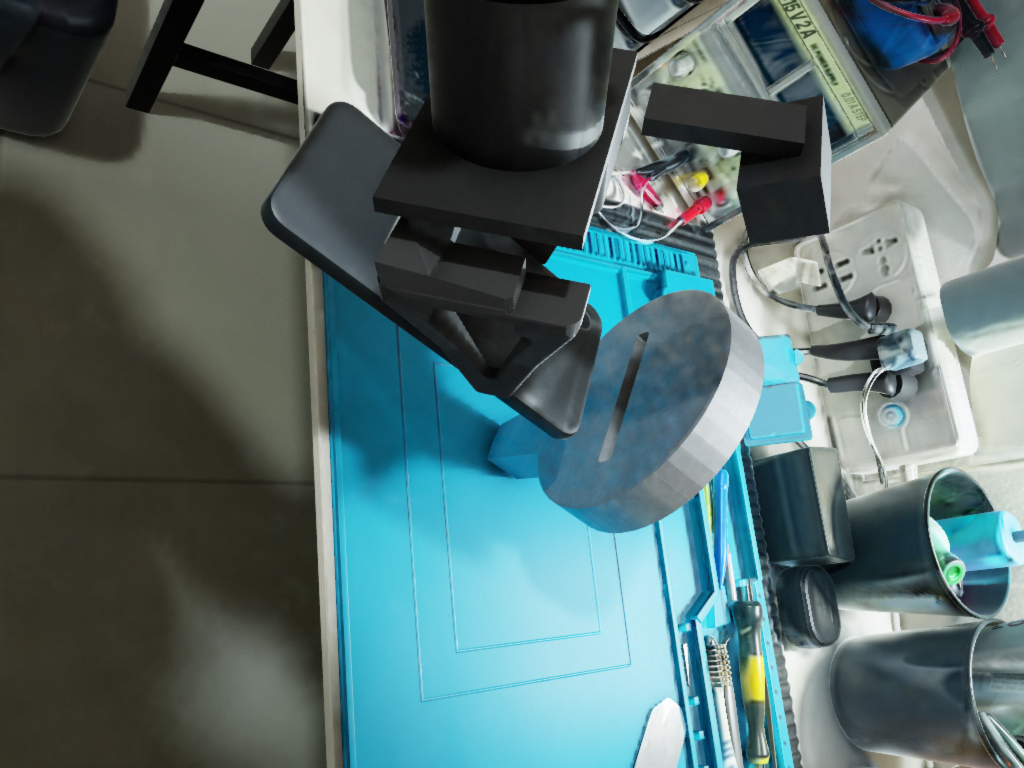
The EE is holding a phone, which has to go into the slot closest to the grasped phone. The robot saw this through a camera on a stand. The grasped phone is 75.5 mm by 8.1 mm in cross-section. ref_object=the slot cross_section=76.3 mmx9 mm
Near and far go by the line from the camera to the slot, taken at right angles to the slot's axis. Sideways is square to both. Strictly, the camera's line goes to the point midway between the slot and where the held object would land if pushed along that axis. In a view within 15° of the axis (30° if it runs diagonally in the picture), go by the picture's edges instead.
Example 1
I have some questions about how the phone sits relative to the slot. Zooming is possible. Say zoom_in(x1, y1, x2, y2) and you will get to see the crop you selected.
zoom_in(240, 150, 780, 690)
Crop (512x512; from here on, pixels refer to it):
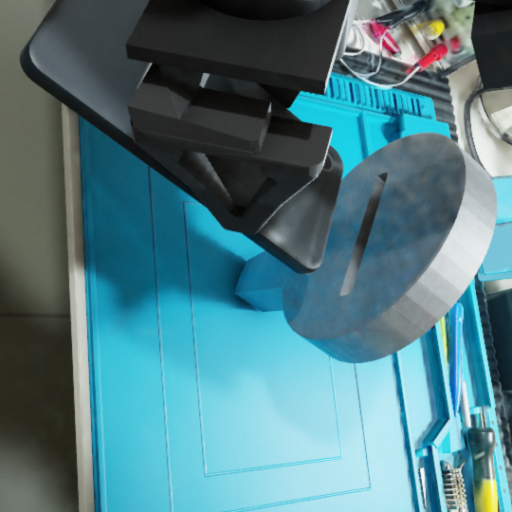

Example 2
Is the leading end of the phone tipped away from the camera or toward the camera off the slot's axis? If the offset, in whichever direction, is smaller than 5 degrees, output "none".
none

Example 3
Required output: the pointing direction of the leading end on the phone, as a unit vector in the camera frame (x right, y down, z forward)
[0.73, 0.55, 0.41]

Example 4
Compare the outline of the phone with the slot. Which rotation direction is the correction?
Clockwise

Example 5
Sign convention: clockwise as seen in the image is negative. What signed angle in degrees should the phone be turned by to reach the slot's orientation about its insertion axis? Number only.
-6.9

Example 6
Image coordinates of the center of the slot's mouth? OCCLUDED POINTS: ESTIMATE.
(364, 231)

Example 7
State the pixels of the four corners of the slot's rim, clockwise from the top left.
(376, 175), (388, 170), (351, 293), (338, 296)

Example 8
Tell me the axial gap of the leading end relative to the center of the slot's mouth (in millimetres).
24.7 mm

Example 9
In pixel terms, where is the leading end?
(329, 217)

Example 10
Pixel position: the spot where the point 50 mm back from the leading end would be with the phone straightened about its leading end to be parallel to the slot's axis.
(252, 156)

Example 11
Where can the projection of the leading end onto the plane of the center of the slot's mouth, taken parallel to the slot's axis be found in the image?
(365, 245)

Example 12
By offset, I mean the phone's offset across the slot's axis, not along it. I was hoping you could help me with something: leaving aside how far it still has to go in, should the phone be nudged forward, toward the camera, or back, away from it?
back

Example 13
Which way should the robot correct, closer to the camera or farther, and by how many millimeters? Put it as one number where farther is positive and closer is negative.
+8.9 mm

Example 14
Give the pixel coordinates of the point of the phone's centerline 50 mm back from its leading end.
(252, 157)
